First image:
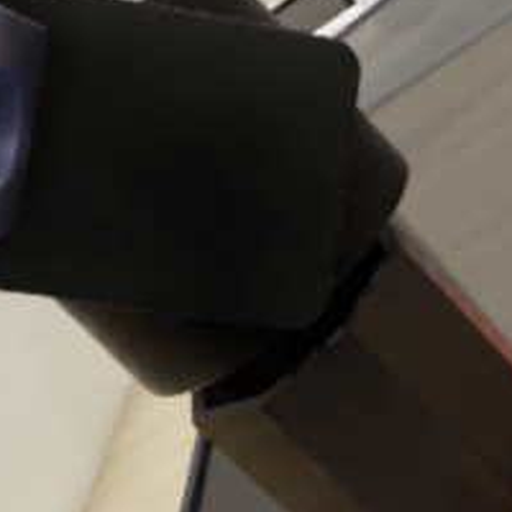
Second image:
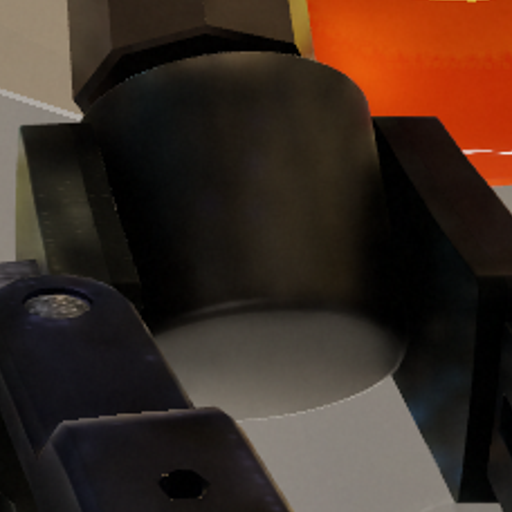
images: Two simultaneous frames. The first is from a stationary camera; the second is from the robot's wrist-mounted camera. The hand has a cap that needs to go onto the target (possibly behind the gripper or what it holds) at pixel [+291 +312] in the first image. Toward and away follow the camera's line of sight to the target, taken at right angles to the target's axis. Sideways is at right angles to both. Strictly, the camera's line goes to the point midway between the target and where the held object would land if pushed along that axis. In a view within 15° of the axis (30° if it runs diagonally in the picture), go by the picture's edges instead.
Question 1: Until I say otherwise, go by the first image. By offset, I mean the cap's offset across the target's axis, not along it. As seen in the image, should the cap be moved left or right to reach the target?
Left
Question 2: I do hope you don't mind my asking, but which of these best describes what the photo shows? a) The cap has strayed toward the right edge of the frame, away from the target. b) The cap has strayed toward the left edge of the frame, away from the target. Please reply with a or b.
a
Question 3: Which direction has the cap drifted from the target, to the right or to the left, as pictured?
It has drifted to the right.
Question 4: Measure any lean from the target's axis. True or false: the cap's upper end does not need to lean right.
true
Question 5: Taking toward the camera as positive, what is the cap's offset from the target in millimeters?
-2.7 mm
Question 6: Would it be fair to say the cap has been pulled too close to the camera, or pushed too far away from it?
pushed
